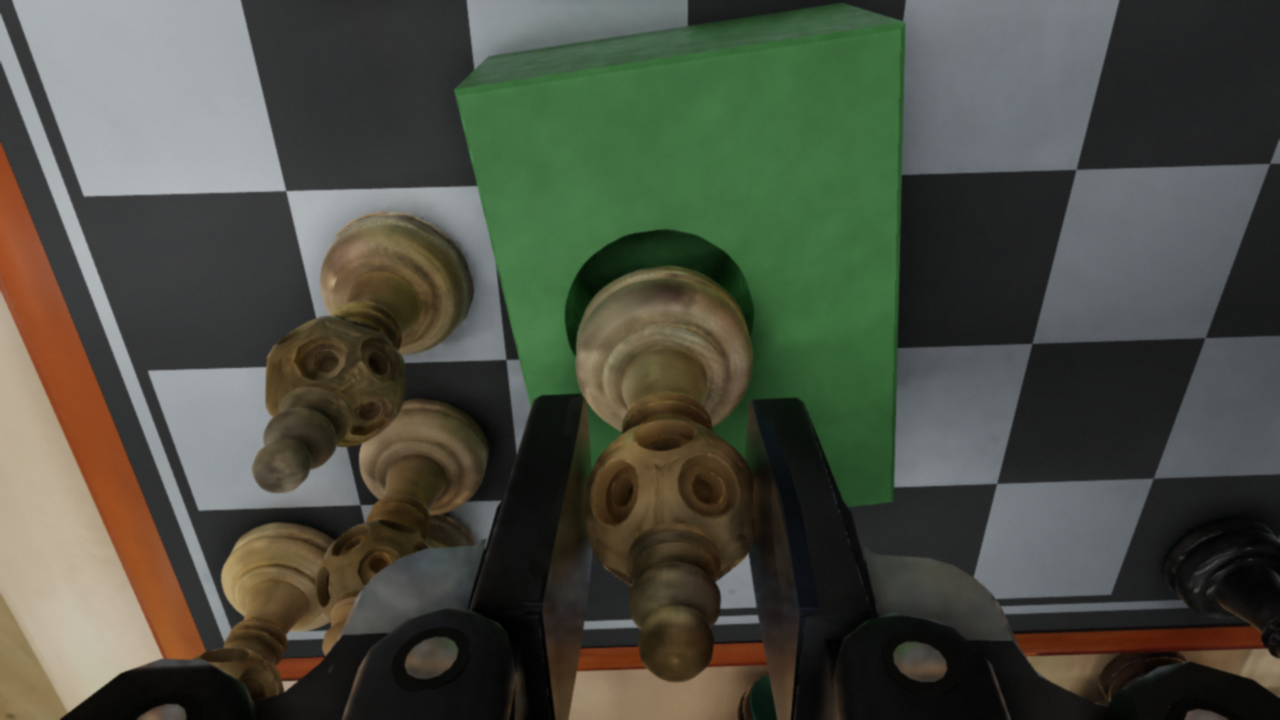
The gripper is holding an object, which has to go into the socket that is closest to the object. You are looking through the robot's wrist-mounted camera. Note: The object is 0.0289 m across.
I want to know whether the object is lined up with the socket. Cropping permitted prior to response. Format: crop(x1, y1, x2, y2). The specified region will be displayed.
crop(260, 30, 950, 720)
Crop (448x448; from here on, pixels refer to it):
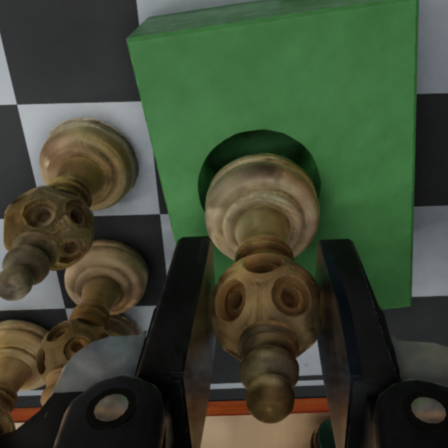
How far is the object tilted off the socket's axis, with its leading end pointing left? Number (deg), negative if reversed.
-1.2
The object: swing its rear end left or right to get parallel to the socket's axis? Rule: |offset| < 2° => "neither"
neither
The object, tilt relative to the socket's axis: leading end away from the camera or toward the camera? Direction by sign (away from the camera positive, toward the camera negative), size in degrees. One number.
0.0
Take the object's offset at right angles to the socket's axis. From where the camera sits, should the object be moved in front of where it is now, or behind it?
in front
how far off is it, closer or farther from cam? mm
farther, 3.9 mm
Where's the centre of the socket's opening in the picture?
[259, 188]
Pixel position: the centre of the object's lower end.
[261, 202]
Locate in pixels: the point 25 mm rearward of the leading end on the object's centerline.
[265, 254]
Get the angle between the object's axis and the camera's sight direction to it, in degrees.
27.4
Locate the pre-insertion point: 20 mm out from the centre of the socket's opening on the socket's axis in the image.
[263, 227]
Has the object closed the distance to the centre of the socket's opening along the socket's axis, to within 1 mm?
yes
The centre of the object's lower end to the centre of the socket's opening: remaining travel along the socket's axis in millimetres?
0.3 mm
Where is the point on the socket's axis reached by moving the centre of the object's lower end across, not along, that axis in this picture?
[259, 189]
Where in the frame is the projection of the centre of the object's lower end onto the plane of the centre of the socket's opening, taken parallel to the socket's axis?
[261, 201]
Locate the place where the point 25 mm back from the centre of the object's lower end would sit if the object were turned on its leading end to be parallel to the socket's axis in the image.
[267, 254]
